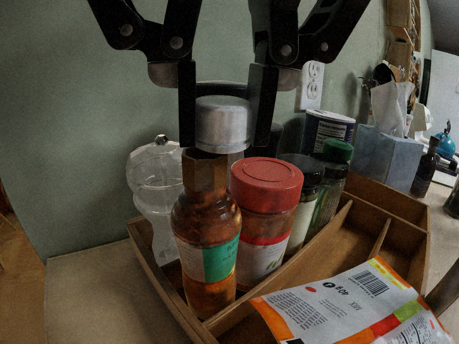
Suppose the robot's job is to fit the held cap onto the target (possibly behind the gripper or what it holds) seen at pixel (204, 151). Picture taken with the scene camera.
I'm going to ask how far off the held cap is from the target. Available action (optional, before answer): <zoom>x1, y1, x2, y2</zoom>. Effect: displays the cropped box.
<zoom>160, 70, 290, 200</zoom>
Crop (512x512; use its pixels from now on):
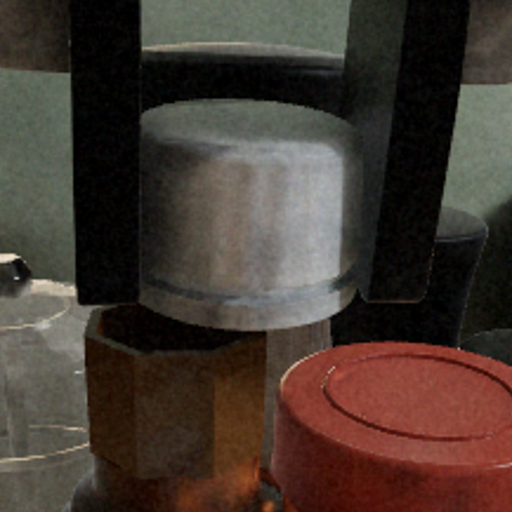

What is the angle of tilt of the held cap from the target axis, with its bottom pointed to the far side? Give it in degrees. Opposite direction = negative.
7

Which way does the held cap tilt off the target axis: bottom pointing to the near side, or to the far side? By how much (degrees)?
Far side, 7 degrees

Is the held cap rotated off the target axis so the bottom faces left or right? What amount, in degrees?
Left, 1 degree

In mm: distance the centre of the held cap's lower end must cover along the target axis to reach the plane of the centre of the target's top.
6.0 mm

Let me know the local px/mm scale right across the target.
7.8

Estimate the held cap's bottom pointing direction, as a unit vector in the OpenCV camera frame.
[-0.08, 0.84, 0.54]

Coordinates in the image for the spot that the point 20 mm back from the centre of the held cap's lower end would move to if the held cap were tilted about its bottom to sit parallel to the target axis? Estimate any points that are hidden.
[244, 118]

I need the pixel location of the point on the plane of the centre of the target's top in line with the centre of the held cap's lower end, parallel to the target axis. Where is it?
[237, 320]

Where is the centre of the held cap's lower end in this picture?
[239, 276]

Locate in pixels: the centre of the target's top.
[176, 321]

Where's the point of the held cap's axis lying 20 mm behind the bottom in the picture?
[249, 122]

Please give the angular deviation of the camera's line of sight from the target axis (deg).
70 degrees

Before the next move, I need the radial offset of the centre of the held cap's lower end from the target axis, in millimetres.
7.9 mm
